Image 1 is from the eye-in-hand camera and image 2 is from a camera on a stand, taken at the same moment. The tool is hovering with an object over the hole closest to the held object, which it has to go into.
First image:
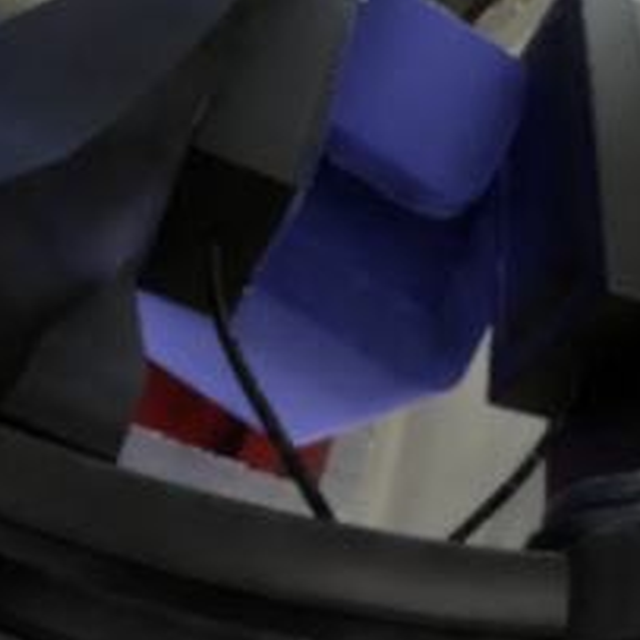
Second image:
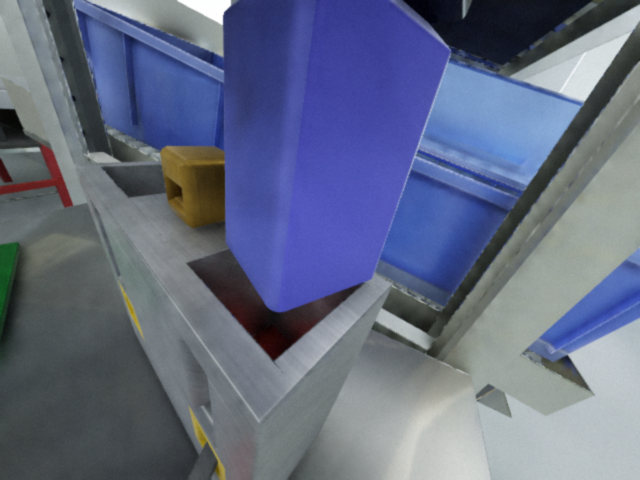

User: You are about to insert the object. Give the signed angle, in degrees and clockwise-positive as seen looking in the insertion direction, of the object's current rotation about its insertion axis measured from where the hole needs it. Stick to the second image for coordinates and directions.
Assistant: +14°

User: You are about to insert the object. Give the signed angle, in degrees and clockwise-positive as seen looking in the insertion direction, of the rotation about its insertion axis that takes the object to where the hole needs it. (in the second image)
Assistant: -14°

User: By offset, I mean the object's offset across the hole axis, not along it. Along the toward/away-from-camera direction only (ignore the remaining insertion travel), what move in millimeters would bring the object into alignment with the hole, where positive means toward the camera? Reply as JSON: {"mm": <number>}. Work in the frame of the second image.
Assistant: {"mm": 6}

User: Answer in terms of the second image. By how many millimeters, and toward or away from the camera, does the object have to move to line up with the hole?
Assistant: 6 mm toward the camera.

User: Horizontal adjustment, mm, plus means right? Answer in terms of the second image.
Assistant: -6 mm

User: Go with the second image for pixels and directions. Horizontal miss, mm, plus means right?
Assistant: 6 mm

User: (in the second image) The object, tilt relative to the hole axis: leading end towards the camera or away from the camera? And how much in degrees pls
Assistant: 5° towards

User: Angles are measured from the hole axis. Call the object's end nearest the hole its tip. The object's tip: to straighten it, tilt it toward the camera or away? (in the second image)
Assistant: Away, by 5°.
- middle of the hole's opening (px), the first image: [237, 340]
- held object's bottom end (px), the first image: [257, 300]
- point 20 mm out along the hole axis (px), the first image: [264, 325]
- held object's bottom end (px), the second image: [297, 258]
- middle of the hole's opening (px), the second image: [280, 273]
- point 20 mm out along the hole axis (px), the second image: [286, 226]
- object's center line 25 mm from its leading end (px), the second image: [307, 196]
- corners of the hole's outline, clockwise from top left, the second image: [186, 262], [283, 229], [364, 283], [273, 360]
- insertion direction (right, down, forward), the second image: [-0.20, 0.84, 0.51]
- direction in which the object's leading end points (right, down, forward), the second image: [-0.18, 0.88, 0.44]
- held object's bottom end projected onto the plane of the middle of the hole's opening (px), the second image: [296, 265]
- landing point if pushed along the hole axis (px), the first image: [252, 303]

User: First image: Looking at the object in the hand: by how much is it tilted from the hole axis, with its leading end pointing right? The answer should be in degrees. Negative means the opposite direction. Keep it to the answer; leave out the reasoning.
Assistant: 3

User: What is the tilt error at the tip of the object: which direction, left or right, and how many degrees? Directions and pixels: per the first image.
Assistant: Right, 3°

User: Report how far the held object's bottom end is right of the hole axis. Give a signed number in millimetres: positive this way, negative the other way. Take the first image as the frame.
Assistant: 3

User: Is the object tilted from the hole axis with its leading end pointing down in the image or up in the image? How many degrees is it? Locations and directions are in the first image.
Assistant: 4° down

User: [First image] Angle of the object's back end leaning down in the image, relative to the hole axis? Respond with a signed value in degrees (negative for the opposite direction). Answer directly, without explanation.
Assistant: -4
